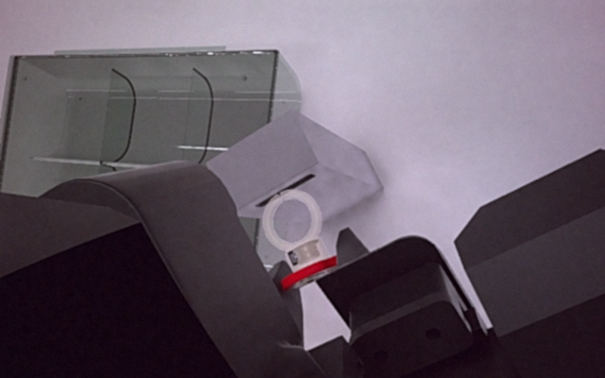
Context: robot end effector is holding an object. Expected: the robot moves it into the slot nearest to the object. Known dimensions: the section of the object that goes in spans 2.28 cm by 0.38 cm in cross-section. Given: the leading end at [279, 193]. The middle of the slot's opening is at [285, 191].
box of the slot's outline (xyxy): [253, 173, 317, 207]

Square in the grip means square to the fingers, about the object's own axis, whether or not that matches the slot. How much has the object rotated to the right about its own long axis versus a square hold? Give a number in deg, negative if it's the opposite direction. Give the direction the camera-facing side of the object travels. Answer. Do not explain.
-1

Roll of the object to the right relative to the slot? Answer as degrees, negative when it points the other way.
0

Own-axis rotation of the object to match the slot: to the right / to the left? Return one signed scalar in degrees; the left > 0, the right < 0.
0
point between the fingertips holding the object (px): [317, 257]
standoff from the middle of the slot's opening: 1.4 mm

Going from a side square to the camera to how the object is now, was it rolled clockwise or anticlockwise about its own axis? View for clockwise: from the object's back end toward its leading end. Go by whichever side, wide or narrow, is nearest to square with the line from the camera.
anticlockwise
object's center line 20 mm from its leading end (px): [301, 241]
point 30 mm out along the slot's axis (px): [318, 261]
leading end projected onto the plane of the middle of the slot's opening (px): [278, 190]

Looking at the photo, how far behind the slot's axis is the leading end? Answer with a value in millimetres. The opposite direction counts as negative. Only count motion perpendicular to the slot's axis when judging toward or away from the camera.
-4.9

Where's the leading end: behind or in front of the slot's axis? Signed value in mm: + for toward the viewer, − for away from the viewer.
4.9
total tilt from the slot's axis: 0°
